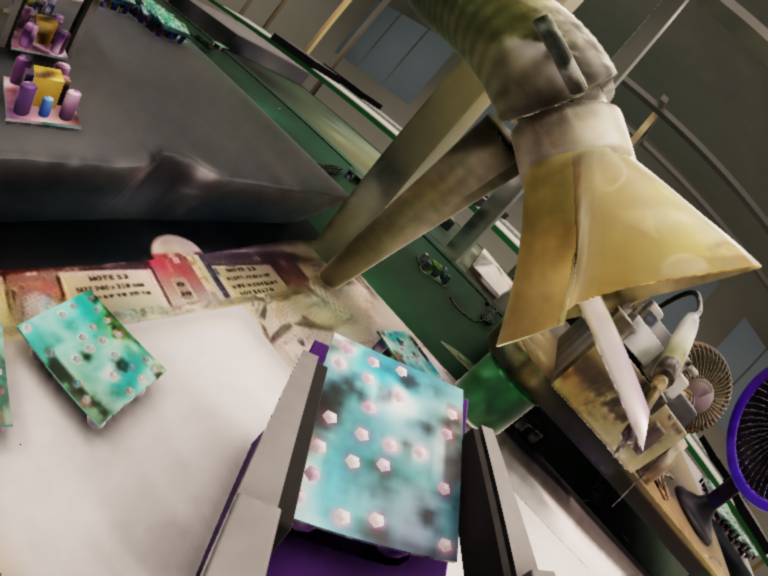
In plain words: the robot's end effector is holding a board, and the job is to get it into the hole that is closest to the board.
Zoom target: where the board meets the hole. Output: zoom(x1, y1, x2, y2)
zoom(210, 256, 530, 576)
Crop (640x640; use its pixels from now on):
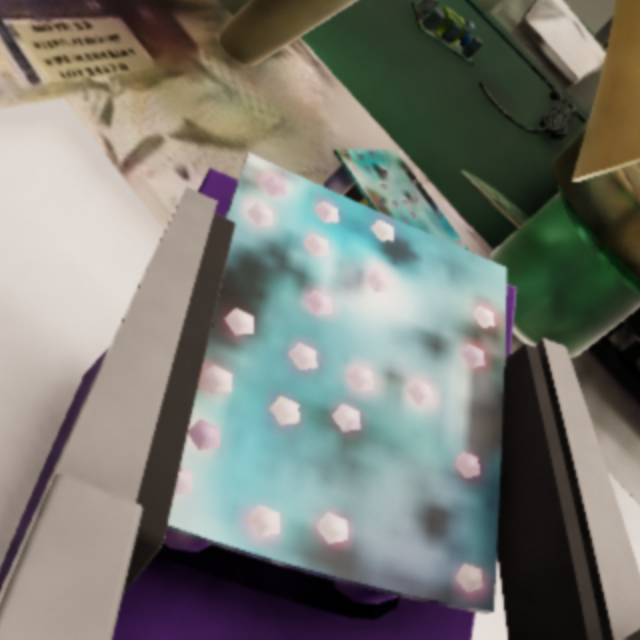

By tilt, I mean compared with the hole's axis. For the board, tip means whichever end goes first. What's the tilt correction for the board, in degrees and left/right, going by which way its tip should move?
8° right

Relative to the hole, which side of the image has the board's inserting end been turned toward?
Left

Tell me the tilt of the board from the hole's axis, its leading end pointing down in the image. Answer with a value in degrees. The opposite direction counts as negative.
-1

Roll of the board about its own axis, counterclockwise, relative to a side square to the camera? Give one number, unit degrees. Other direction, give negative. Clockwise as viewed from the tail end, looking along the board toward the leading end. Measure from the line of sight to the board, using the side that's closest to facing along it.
32

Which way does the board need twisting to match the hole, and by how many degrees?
Clockwise, 4°

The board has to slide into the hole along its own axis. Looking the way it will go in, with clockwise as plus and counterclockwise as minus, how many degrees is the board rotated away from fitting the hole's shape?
-4°

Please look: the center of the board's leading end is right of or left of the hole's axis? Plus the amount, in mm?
1.7 mm left

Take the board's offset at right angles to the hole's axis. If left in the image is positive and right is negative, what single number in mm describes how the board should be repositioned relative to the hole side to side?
-1.7 mm

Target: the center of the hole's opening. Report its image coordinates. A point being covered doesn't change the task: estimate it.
(307, 432)

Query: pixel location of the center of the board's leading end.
(302, 420)

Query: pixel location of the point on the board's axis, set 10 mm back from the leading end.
(334, 393)

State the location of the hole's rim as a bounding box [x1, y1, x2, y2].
[121, 257, 450, 631]

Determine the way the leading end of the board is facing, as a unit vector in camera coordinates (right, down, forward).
[-0.45, 0.67, 0.59]

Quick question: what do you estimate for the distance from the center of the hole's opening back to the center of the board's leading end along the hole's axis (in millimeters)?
3.2

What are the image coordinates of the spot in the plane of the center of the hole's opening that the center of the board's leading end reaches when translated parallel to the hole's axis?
(295, 429)

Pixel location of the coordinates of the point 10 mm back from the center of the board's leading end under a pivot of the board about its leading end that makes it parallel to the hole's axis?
(323, 389)

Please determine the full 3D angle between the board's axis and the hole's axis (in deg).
8
